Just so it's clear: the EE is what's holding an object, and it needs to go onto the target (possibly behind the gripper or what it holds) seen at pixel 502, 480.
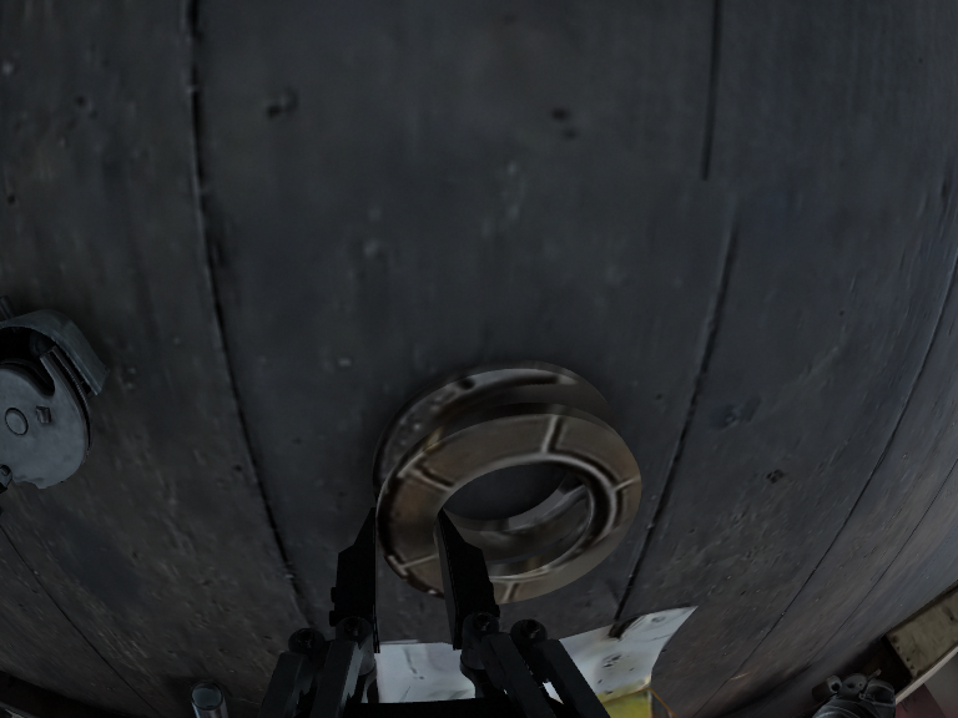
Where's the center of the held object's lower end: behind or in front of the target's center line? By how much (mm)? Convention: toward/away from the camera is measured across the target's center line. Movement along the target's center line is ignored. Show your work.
Leading end at [510, 514], target at [502, 480]
Gap along the axis ≈ 13.9 mm
Pushed straight on, it lands at [503, 490]
Its miss has a component of 10.0 px away from the viewer
Scale that way ≈ 1.74 px/mm
Offset = 10.0 / 1.74 = 5.7 mm
Final answer: behind, 5.7 mm
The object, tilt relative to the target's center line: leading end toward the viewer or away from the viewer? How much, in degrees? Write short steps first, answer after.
If it were straight, the object would be seen about 48° from end-on
It's seen about 47° from end-on
Its tail end leans 48 - 47 = 1° toward the viewer, so its leading end points away from the viewer
Final answer: away, 1°
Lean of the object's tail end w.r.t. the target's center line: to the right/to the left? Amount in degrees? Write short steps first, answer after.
Leading end at [510, 514]
10 mm back along its center line: [516, 532]
If it were straight, that would be at [516, 532]
The difference has a component of 0.0 px to the right
At about 2.68 px/mm, that's 0.0 / 2.68 = 0.0 mm
Its tail end leans asin(0.0 / 10) = 0° that way
Final answer: 0°
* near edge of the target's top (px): [471, 374]
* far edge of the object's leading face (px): [532, 585]
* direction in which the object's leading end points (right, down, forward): [-0.16, -0.46, 0.88]
